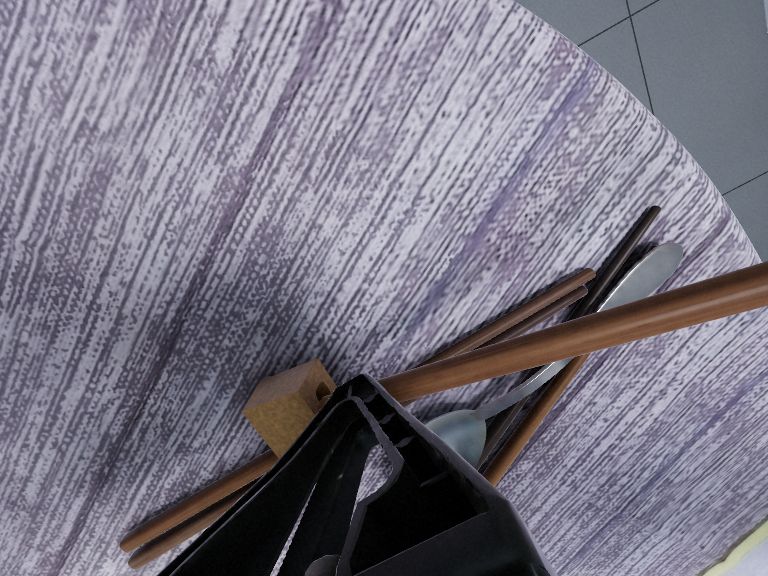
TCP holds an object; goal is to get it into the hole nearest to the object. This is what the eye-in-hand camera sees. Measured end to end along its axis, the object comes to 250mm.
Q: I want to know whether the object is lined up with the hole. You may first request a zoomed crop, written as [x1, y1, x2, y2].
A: [250, 360, 350, 460]
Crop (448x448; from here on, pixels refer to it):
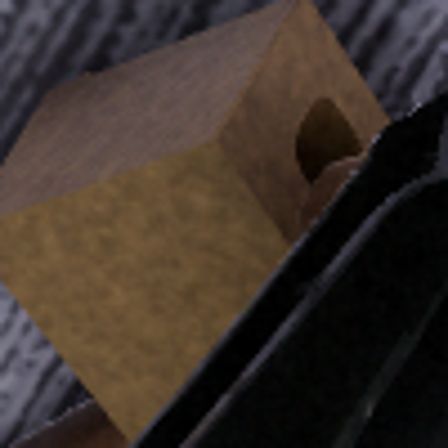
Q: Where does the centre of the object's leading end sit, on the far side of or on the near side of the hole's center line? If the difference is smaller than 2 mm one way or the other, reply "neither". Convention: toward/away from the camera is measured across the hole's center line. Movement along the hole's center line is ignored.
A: Near side
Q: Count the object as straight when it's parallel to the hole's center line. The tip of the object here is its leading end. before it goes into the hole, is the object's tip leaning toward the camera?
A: no
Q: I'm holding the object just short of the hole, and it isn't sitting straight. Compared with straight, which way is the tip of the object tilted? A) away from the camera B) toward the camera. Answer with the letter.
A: A
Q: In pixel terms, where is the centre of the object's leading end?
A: (331, 219)
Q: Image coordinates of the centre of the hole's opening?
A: (331, 154)
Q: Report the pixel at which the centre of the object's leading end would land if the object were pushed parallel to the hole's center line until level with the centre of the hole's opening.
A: (296, 231)
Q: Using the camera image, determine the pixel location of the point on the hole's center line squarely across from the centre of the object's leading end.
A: (363, 142)
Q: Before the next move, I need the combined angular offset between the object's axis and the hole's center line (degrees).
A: 7.6°
